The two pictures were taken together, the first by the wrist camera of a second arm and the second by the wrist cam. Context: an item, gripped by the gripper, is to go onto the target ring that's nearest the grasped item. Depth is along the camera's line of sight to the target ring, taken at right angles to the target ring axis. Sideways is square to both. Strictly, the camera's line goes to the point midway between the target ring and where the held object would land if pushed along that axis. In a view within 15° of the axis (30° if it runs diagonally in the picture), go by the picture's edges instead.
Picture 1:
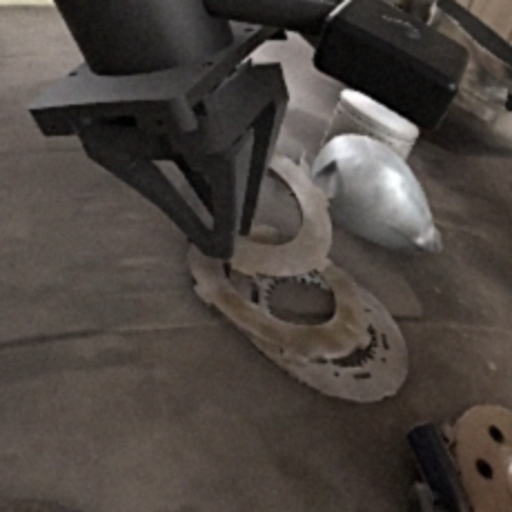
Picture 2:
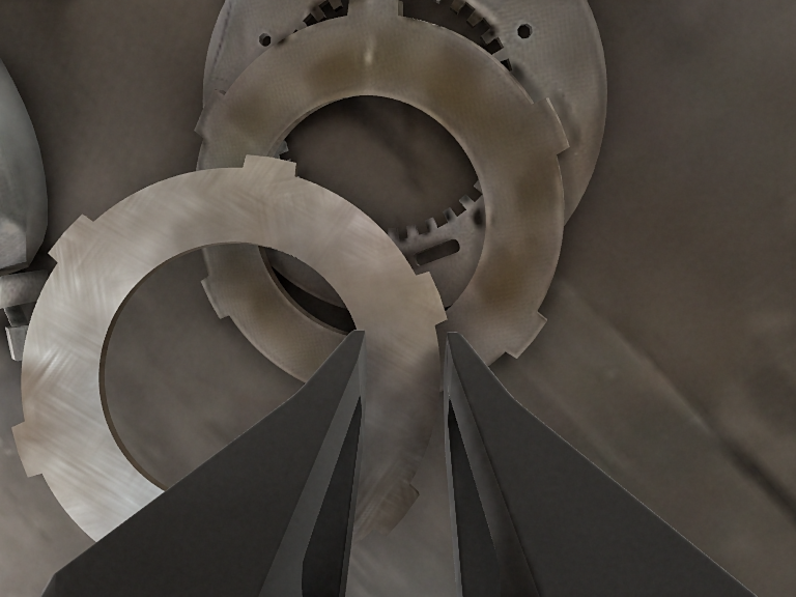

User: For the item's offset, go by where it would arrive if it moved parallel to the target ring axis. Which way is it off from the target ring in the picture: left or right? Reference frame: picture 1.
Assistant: Left

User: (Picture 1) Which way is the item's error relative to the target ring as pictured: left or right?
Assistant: Left

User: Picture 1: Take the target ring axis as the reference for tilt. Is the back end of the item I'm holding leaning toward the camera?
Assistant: Yes.

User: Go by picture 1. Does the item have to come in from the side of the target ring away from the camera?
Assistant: Yes

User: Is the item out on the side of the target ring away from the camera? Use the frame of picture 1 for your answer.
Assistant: Yes

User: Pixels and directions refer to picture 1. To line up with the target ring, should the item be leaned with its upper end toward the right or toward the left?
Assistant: Its upper end should be leaned toward the left.
